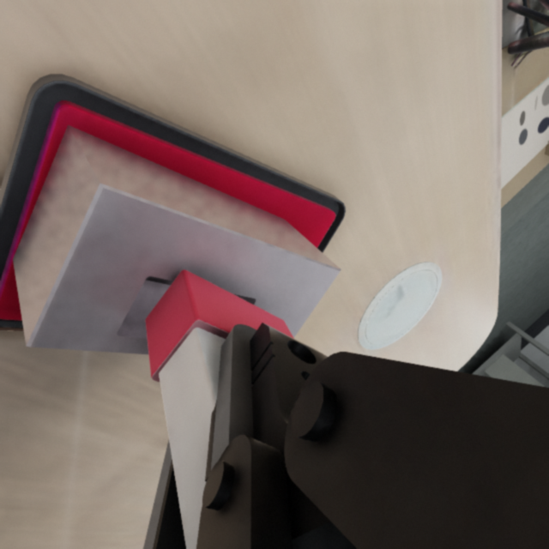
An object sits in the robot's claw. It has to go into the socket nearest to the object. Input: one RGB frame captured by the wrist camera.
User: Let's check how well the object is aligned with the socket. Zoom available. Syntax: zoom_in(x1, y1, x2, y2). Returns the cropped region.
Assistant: zoom_in(50, 160, 370, 480)
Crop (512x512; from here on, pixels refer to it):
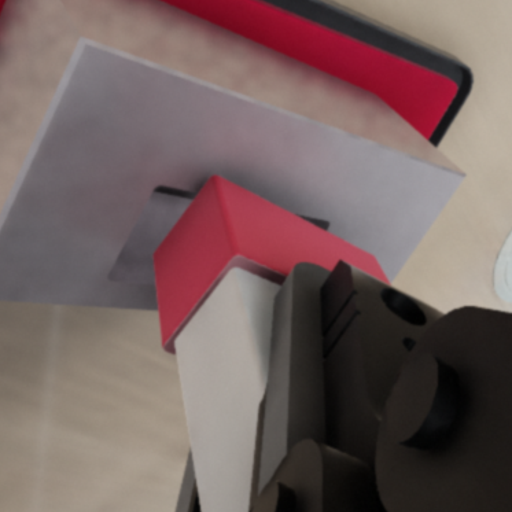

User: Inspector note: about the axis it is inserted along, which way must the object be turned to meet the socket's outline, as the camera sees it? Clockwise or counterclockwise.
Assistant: counterclockwise

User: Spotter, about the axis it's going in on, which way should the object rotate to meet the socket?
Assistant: Counterclockwise

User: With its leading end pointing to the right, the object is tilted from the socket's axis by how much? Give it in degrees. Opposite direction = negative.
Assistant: +9

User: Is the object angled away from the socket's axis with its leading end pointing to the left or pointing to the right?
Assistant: right

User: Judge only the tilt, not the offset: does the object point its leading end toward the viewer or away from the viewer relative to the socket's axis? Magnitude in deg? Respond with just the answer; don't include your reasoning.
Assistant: away, 11°

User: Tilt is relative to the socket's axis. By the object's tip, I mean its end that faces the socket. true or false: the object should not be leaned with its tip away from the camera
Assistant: true

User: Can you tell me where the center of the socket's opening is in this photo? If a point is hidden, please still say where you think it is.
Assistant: x=228, y=248

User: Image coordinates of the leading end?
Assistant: x=271, y=256

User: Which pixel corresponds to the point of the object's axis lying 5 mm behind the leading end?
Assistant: x=277, y=273

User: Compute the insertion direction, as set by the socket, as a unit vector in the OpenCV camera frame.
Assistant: [-0.51, -0.56, 0.66]

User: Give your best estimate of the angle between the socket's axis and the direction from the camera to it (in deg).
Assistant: 47°

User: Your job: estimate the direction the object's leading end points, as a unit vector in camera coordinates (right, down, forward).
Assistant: [-0.32, -0.50, 0.81]

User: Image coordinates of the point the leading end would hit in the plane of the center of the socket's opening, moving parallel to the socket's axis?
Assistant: x=258, y=236
